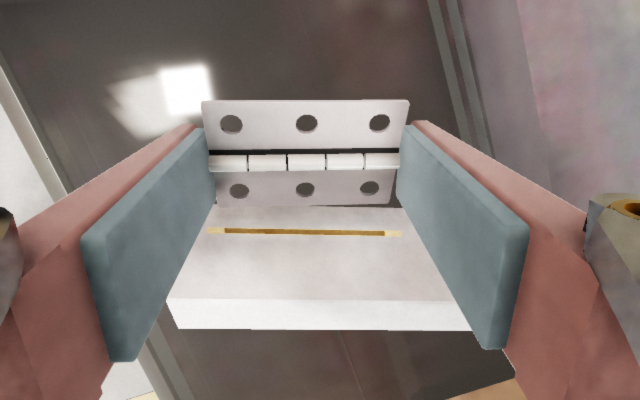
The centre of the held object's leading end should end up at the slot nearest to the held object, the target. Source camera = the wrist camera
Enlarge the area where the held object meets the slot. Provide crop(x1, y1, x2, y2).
crop(170, 50, 450, 330)
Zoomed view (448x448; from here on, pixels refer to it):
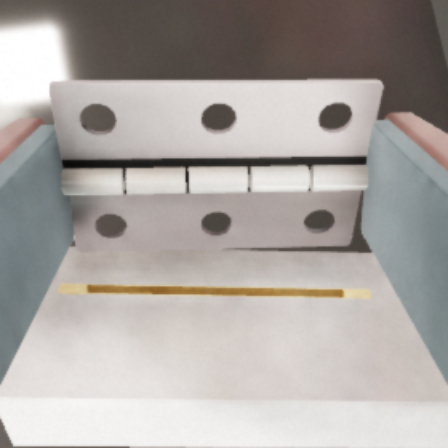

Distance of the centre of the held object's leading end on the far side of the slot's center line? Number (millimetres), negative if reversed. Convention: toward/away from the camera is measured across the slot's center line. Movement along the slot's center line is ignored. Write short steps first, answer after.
Leading end at [215, 247], slot at [216, 291]
Gap along the axis ≈ 12.3 mm
Pushed straight in, it lands at [214, 290]
Its miss has a component of 0.9 px away from the camera
Scale that way ≈ 4.04 px/mm
Offset = 0.9 / 4.04 = 0.2 mm
Final answer: 0.2

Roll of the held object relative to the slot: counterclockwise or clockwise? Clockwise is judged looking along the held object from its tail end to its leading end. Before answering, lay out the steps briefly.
Across its leading end, its midline runs from [77, 250] to [349, 243]
Matched to the slot, that would run from [78, 244] to [351, 249]
So it's rolled about 4° counterclockwise
Final answer: Counterclockwise

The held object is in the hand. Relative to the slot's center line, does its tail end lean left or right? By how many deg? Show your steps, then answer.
Leading end at [215, 247]
30 mm back along its center line: [219, 99]
If it were straight, that would be at [219, 108]
The difference has a component of 0.6 px left
At about 6.78 px/mm, that's 0.6 / 6.78 = 0.1 mm
Its tail end leans asin(0.1 / 30) = 0° that way
Final answer: 0°

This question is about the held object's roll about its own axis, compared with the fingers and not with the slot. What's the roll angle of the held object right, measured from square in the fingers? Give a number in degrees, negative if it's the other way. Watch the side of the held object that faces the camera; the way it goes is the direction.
2

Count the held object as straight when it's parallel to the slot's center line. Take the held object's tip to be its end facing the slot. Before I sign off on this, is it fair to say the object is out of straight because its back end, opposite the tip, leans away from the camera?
Yes

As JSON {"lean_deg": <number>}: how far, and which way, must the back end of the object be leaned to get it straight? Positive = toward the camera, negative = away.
{"lean_deg": 4}

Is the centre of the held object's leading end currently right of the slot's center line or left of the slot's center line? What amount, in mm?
Left, 0.3 mm

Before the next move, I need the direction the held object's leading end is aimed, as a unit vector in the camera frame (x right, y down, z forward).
[-0.04, 0.74, 0.67]

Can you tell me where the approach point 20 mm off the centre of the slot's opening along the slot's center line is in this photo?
[218, 217]

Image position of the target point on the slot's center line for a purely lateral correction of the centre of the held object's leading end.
[217, 248]
